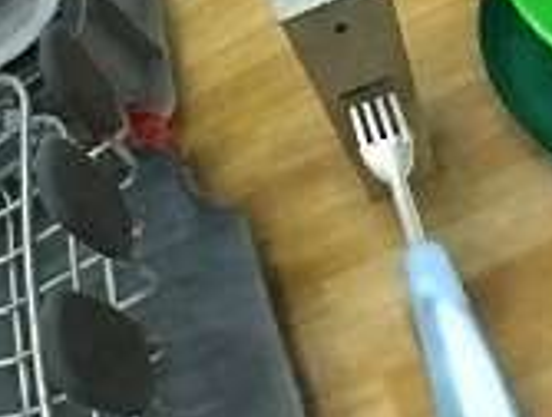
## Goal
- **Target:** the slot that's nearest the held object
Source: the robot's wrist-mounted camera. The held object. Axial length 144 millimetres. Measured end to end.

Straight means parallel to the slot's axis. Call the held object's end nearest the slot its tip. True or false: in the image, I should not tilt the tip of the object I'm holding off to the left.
False
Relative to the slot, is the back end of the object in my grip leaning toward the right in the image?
No
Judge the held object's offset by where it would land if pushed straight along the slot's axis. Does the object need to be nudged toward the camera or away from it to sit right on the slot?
Toward it
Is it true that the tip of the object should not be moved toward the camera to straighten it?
Yes
